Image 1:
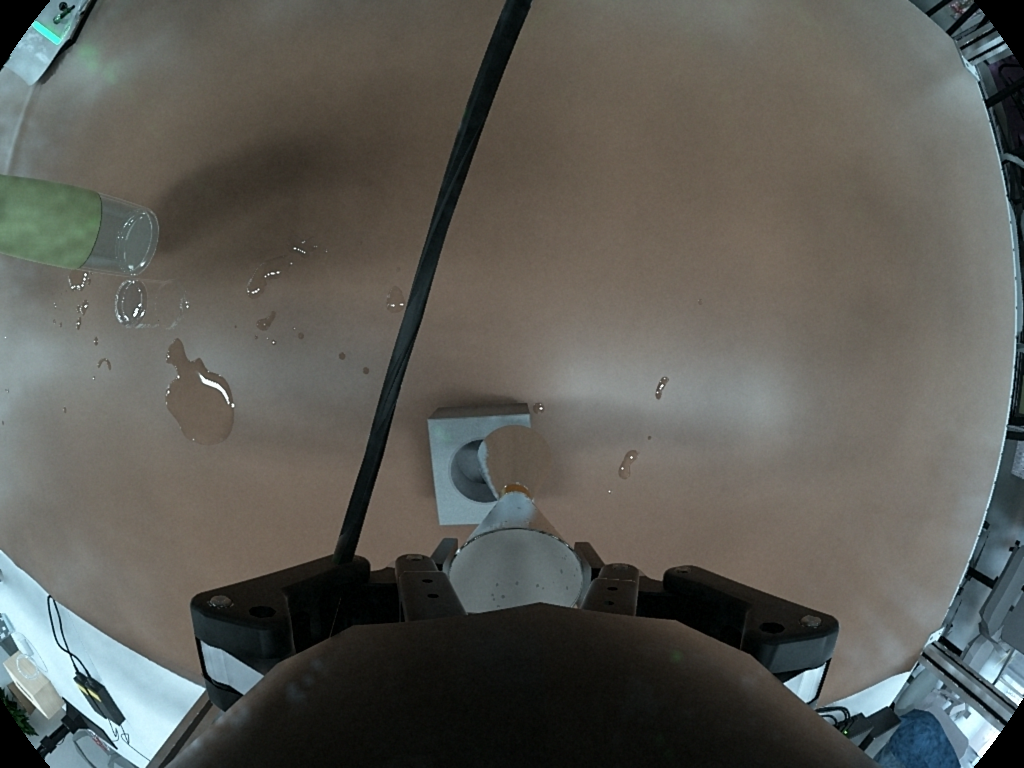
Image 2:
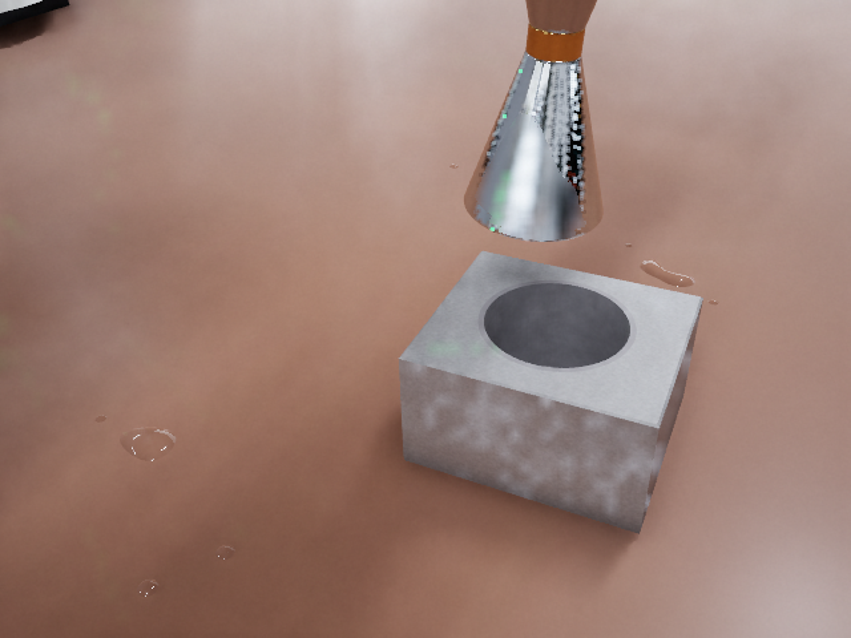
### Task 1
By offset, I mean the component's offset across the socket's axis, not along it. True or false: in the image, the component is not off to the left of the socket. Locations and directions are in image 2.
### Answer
False
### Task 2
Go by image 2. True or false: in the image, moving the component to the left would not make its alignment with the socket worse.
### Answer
False
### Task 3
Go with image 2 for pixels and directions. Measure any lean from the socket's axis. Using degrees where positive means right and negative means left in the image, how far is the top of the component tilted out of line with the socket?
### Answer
3.8°
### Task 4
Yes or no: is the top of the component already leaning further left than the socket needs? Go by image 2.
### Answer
no
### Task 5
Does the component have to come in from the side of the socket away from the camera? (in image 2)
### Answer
Yes
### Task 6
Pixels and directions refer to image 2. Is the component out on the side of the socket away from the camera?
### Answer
Yes
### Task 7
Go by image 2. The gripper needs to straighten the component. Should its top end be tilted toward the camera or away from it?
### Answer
away
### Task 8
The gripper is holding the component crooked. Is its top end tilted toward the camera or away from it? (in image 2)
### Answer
toward
